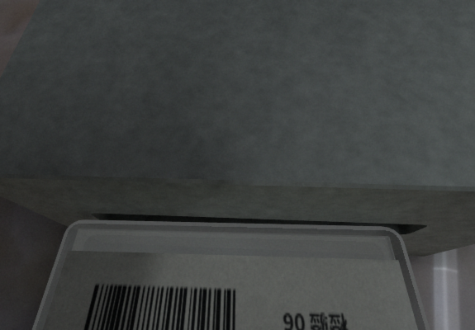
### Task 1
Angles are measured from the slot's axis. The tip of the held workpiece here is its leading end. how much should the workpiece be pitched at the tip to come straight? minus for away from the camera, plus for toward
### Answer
+5°

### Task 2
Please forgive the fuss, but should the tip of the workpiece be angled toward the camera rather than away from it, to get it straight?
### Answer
Yes

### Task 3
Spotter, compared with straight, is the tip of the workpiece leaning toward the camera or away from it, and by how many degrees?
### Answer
Away from the camera, 5°

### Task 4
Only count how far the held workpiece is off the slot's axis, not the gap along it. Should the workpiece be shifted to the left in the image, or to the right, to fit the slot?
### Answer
It should be shifted to the right.

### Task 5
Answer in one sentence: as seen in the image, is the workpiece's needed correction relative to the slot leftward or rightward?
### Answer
Its needed correction is rightward.

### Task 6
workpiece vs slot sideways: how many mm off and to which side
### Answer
5.6 mm, left
